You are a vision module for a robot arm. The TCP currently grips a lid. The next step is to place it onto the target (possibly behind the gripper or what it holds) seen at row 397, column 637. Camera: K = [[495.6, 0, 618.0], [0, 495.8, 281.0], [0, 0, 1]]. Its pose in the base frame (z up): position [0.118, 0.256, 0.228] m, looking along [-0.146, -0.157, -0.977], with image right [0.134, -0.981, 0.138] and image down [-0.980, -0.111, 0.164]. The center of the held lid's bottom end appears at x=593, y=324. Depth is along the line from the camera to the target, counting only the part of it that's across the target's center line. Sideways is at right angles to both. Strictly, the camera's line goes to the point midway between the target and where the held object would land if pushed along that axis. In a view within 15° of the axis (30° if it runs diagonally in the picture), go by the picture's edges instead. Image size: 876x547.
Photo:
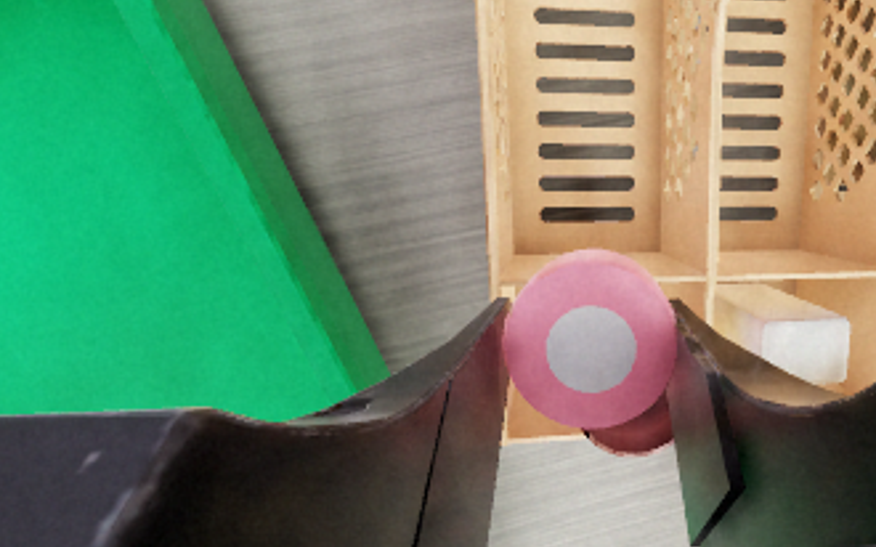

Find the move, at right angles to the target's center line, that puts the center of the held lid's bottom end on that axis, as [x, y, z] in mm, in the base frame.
[-23.9, -17.9, 0.0]
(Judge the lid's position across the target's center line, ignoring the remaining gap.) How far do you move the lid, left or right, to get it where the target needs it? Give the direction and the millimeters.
4.0 mm right
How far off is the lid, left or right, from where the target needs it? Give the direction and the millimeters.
4.0 mm left
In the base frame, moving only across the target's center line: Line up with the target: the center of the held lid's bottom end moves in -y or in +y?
-y
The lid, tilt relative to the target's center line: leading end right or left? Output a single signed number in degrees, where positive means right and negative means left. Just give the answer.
6
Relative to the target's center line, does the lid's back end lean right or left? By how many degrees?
Left, 6 degrees
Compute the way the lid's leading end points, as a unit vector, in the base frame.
[0.01, -0.11, -0.99]
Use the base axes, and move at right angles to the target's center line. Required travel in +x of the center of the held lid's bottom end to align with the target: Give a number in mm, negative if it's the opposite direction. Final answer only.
-23.9
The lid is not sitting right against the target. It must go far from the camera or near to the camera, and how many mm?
Far from the camera, by 29.6 mm.
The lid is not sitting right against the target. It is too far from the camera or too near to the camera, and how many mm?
Too near to the camera, by 29.6 mm.
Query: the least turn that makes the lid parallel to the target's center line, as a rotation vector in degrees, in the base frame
[6, 1, 0]
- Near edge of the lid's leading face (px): x=564, y=253
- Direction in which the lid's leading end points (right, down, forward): [-0.03, -0.16, 0.99]
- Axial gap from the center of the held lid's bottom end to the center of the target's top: 6.8 mm
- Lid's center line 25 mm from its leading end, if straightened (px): x=602, y=350
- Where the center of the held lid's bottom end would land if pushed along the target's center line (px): x=591, y=318
